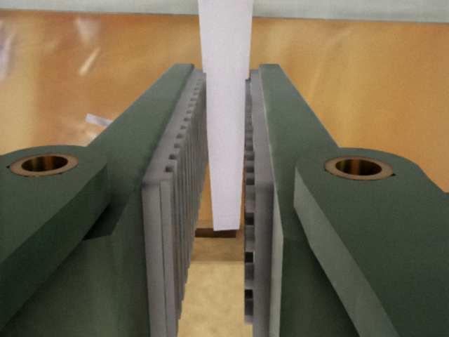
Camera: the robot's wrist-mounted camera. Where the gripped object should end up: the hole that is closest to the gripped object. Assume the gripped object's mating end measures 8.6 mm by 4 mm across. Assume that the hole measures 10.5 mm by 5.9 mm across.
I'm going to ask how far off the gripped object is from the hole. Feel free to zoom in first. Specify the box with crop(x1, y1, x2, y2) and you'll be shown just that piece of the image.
crop(150, 80, 310, 240)
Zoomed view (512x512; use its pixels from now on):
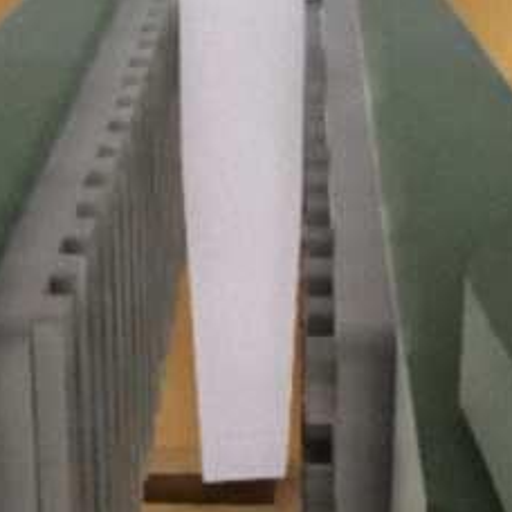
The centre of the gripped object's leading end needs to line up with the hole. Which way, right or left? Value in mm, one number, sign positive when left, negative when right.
3.0
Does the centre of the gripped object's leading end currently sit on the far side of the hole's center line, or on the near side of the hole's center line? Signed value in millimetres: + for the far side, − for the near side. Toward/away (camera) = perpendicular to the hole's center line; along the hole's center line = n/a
2.1
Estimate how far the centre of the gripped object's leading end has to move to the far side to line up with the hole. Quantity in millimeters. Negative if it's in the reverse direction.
-2.1
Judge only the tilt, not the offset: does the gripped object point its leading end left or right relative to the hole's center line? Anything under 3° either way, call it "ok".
ok
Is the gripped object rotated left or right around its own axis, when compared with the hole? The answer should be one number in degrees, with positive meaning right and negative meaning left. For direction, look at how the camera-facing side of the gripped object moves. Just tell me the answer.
-1
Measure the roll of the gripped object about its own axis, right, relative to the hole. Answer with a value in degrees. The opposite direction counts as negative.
-1
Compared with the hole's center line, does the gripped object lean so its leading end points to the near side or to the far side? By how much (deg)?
far side, 4°
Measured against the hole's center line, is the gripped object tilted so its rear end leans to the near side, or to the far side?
near side
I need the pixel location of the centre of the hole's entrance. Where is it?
(206, 489)
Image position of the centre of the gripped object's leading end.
(245, 471)
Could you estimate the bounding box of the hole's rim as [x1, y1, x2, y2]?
[134, 473, 275, 505]
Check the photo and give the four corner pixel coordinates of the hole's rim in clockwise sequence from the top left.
(141, 473), (275, 474), (274, 505), (134, 504)
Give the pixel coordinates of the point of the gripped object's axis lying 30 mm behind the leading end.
(240, 93)
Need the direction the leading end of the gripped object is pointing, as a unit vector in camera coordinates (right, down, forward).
[0.01, 0.94, 0.35]
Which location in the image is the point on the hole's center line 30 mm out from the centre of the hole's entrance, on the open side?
(198, 99)
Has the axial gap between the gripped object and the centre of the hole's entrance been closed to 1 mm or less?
yes
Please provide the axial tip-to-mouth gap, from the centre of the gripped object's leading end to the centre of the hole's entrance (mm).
0.5 mm
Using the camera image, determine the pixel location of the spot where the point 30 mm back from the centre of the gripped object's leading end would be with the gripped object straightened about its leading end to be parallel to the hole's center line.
(240, 87)
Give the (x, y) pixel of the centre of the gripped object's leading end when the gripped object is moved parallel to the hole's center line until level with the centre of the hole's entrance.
(245, 477)
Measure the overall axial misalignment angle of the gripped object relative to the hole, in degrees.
4°
